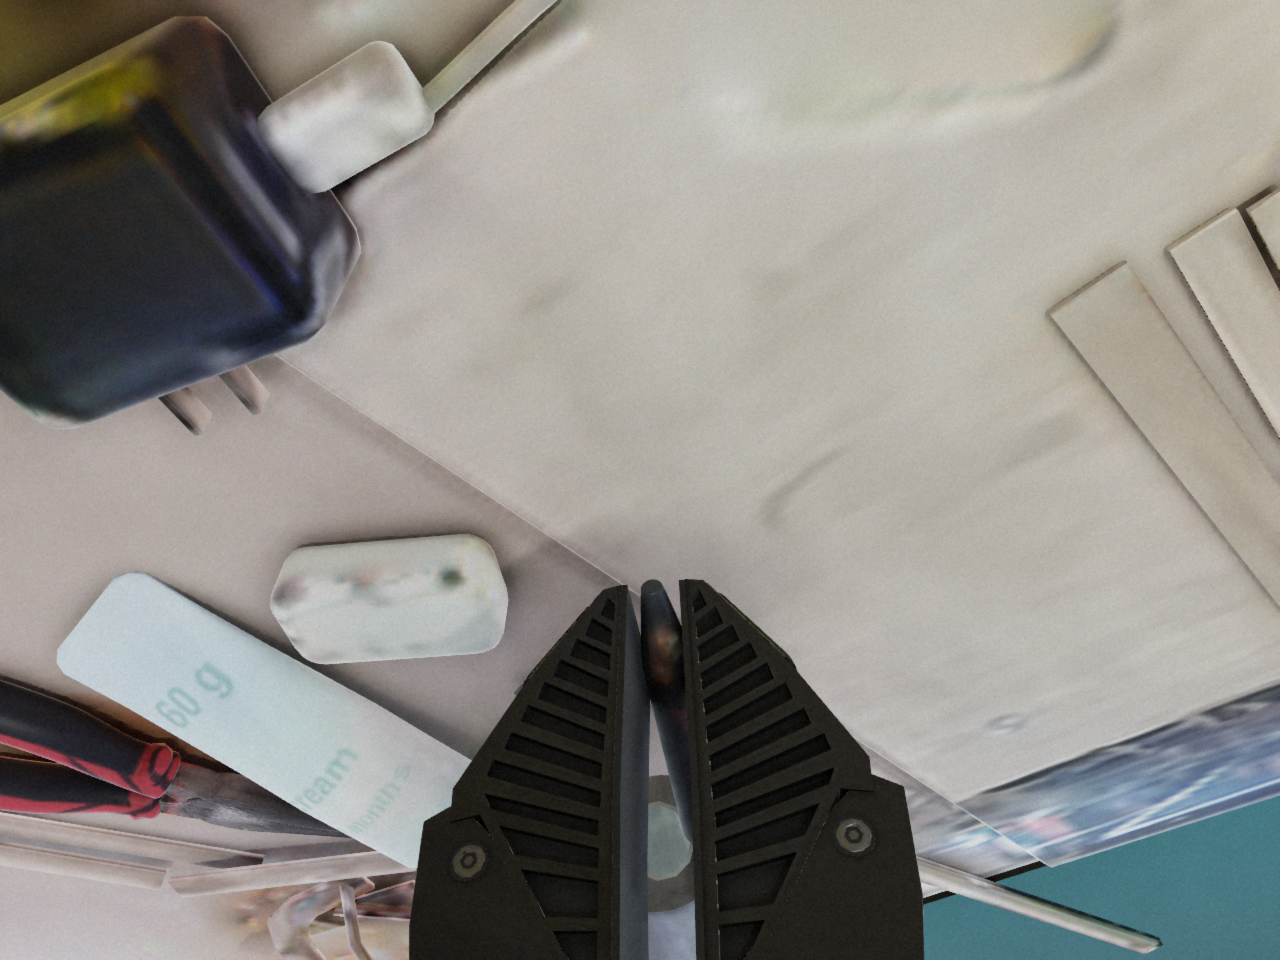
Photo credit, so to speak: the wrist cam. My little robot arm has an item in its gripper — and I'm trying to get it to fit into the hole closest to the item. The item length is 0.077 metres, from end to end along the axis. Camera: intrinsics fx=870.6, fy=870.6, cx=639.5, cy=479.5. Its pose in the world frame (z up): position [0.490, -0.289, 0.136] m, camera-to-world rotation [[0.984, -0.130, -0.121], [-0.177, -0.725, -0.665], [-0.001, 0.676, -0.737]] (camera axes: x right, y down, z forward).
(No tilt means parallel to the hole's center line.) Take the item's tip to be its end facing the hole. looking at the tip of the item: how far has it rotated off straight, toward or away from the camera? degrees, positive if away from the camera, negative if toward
-5°
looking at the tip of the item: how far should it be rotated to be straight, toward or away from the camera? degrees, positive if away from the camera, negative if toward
+5°
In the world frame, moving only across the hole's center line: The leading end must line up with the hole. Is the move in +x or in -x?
-x
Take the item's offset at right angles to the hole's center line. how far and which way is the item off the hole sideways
10.7 mm right
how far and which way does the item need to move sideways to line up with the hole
10.7 mm left
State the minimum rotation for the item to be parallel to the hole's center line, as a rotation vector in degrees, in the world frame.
[5, 0, 1]
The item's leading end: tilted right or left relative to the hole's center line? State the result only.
left
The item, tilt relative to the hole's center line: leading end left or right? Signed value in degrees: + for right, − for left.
-2
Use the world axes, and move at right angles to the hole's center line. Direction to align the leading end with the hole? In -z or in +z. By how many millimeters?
+z, 0.6 mm
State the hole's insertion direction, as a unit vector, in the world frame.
[0.00, -1.00, 0.00]
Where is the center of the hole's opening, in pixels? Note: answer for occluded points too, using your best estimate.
[658, 839]
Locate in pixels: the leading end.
[704, 828]
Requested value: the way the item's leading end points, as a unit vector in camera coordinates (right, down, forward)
[0.16, 0.79, 0.60]
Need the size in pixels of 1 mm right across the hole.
4.4
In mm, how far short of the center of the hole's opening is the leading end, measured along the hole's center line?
2.2 mm
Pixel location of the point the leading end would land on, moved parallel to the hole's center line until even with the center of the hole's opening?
[705, 833]
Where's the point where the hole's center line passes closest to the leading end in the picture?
[656, 835]
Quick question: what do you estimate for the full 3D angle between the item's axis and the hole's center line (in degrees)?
5°
